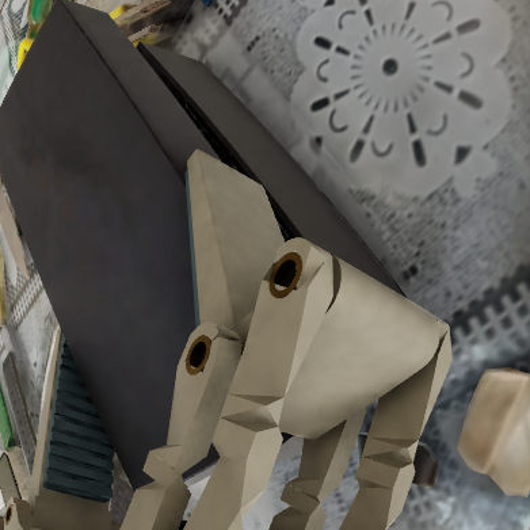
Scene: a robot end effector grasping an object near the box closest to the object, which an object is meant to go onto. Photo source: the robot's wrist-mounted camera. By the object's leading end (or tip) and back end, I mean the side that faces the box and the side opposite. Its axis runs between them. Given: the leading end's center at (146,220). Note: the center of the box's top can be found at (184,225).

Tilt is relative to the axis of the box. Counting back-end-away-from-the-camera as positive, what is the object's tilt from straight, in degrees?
-6 degrees
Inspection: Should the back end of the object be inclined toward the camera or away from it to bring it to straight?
The back end should be inclined 6° away from the camera.
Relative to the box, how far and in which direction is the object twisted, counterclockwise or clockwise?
It's twisted 5° clockwise.
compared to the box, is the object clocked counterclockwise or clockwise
clockwise
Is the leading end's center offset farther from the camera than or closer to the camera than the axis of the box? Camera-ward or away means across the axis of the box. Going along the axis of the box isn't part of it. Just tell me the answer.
farther
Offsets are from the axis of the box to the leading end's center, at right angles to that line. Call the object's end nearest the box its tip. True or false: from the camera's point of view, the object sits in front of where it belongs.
False
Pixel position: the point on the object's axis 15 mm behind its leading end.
(108,218)
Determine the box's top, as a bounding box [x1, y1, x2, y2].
[77, 37, 392, 479]
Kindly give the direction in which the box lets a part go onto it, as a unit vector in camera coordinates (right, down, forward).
[0.79, 0.03, 0.61]
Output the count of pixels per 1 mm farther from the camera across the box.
2.0
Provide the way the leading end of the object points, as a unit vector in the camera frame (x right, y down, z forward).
[0.72, 0.00, 0.69]
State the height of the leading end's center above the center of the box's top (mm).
11.6
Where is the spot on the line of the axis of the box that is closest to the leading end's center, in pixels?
(155,222)
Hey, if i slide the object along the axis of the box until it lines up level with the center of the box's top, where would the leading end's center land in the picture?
(175,223)
